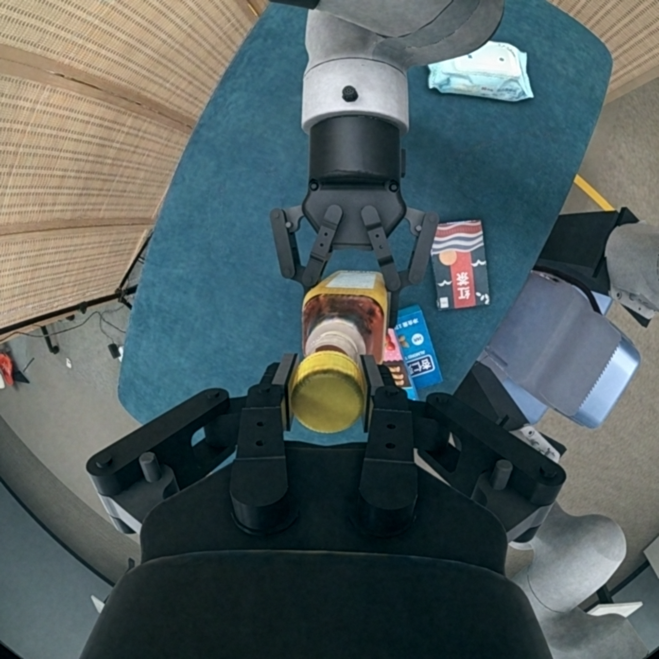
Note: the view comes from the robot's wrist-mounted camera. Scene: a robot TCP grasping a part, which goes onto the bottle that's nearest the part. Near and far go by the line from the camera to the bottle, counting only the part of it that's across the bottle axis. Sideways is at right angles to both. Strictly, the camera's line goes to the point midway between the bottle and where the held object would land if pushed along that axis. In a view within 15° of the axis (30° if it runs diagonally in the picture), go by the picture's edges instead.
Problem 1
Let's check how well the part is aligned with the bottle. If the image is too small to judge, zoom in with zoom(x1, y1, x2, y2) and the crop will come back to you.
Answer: zoom(290, 300, 400, 410)
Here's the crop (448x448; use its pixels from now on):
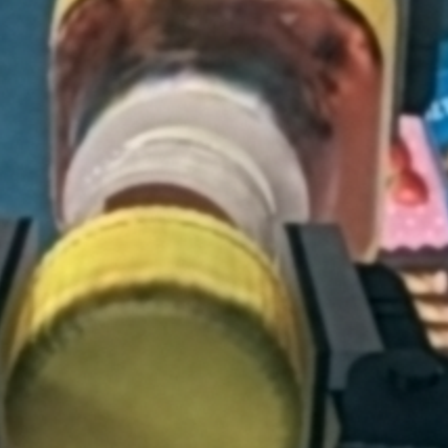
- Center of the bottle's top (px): [161, 266]
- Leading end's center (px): [156, 327]
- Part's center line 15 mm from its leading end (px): [154, 397]
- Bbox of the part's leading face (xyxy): [21, 202, 291, 440]
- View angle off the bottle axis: 24°
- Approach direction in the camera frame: [0.16, -0.27, 0.95]
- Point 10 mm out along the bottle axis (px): [147, 298]
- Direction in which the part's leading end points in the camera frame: [0.01, -0.34, 0.94]
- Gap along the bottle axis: 12.8 mm
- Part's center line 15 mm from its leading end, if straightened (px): [132, 387]
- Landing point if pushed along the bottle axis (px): [173, 284]
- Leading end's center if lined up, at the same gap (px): [143, 308]
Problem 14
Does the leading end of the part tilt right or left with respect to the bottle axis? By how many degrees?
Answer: 10° left
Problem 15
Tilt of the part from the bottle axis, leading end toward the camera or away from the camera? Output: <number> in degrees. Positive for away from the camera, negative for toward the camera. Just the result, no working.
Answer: -1
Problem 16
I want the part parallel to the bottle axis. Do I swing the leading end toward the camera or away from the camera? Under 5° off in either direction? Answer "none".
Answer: none
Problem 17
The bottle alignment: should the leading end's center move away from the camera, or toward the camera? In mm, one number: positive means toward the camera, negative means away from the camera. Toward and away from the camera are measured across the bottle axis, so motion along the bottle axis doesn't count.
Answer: +1.6
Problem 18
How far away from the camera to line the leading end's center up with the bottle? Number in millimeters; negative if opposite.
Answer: -1.6
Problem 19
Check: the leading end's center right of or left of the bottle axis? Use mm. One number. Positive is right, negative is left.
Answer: +2.2
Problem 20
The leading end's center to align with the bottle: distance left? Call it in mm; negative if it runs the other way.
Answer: +2.2
